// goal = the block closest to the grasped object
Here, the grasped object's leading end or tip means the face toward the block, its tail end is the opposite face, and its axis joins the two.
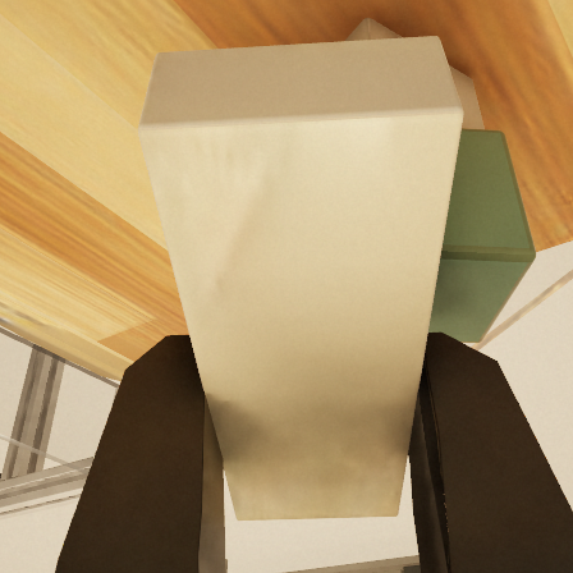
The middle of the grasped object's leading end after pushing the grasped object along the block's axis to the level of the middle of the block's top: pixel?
[306, 260]
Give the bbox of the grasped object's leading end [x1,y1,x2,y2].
[154, 32, 439, 452]
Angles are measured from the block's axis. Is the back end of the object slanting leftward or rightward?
It slants rightward.
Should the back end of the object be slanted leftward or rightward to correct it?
It should be slanted leftward.
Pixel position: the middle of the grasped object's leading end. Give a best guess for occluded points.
[307, 309]
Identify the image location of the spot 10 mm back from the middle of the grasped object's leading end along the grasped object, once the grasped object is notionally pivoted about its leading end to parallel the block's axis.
[309, 370]
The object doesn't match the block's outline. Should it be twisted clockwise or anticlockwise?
clockwise
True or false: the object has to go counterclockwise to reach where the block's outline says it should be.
False.
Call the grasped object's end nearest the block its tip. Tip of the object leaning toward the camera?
No
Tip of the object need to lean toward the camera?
Yes
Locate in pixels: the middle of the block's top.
[427, 303]
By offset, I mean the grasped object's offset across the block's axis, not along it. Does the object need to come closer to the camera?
No.
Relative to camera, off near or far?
Near
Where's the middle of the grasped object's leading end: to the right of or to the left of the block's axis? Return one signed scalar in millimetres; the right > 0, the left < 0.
-19.1
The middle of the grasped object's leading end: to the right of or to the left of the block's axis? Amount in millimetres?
left, 19.1 mm
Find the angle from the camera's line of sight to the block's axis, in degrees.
60 degrees
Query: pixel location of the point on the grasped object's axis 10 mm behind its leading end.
[310, 365]
